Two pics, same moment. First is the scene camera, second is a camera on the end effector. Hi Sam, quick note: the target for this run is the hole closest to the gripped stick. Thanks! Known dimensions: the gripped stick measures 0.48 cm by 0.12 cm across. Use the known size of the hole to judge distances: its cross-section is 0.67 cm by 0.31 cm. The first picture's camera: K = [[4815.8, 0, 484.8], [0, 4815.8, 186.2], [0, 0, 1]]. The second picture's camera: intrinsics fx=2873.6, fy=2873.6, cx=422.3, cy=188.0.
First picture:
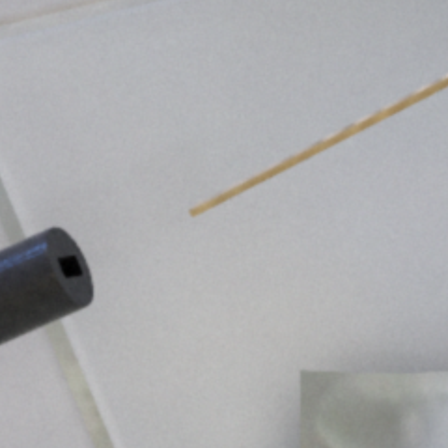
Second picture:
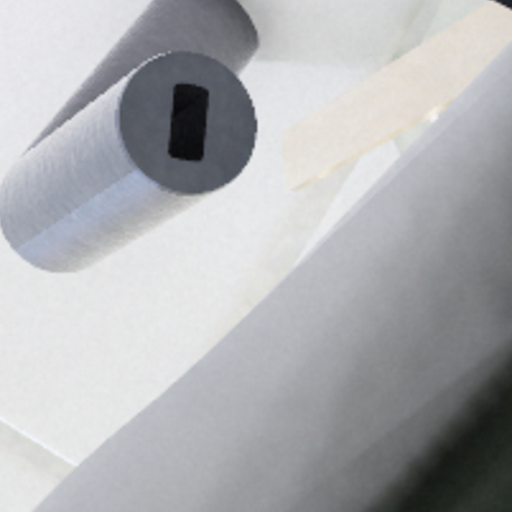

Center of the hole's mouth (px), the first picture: [70, 266]
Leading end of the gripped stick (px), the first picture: [194, 210]
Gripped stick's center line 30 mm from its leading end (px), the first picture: [371, 119]
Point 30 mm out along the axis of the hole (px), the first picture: [248, 187]
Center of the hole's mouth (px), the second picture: [188, 122]
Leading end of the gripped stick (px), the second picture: [290, 161]
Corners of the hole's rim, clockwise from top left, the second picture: [174, 81], [209, 87], [202, 163], [167, 157]
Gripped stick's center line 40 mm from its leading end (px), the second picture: [481, 48]
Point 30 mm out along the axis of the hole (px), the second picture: [316, 35]
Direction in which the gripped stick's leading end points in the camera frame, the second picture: [-0.35, 0.17, 0.92]
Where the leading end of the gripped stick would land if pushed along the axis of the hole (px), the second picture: [188, 220]
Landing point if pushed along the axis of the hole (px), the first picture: [48, 275]
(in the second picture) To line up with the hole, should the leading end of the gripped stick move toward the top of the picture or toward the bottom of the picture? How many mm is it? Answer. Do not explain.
Up, 9 mm
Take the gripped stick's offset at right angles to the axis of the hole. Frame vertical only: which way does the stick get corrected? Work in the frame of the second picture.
Toward the top
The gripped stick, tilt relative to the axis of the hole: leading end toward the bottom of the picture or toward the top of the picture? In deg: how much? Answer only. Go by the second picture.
Up, 2 degrees
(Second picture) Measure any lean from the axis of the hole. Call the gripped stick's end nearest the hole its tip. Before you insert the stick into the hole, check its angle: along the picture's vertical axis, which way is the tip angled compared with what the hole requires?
Up
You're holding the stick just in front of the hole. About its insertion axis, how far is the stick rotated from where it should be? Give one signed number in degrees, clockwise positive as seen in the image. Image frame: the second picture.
-13°
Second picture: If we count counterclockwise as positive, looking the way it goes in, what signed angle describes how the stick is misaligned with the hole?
13°
